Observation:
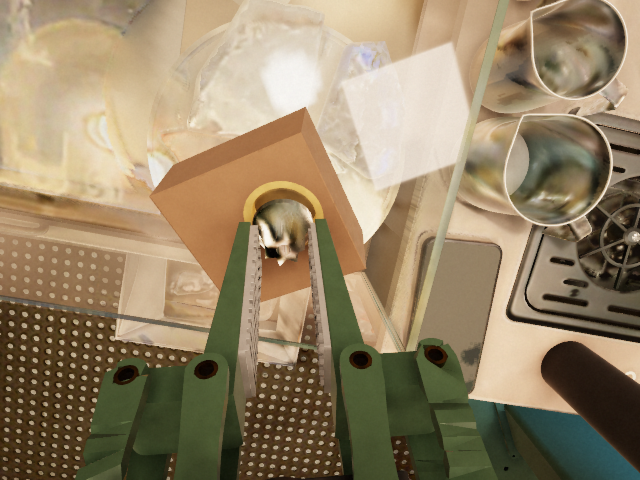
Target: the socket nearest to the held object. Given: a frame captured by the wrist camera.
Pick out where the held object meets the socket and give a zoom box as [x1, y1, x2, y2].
[230, 160, 350, 280]
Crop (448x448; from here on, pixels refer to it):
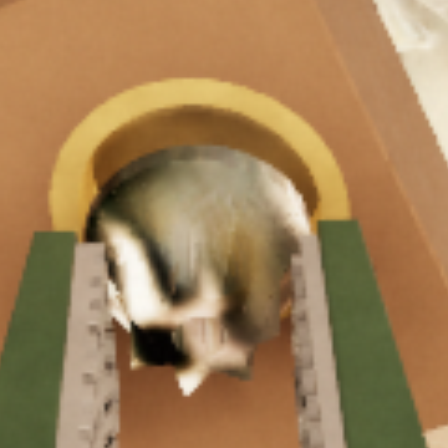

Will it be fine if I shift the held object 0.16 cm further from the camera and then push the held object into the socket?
No. That move goes the wrong way. Swing the held object's tail end 7.2 degrees to the left and 3.2 degrees nearer to the camera, pivoting on its leading end. Move the held object 0.16 cm nearer to the camera. Then guide it straight in.

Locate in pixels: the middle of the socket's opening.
[199, 213]

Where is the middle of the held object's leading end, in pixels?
[197, 239]

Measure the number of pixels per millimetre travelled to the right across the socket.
8.4

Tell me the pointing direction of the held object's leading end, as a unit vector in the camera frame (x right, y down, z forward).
[-0.08, -0.62, 0.78]

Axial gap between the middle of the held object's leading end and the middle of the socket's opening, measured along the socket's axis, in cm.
0.32 cm

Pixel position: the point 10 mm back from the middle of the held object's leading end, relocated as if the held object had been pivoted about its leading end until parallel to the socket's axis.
[189, 286]

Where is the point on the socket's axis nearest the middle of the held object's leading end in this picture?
[197, 227]

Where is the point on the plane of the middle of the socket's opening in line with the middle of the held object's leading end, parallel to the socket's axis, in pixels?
[200, 225]
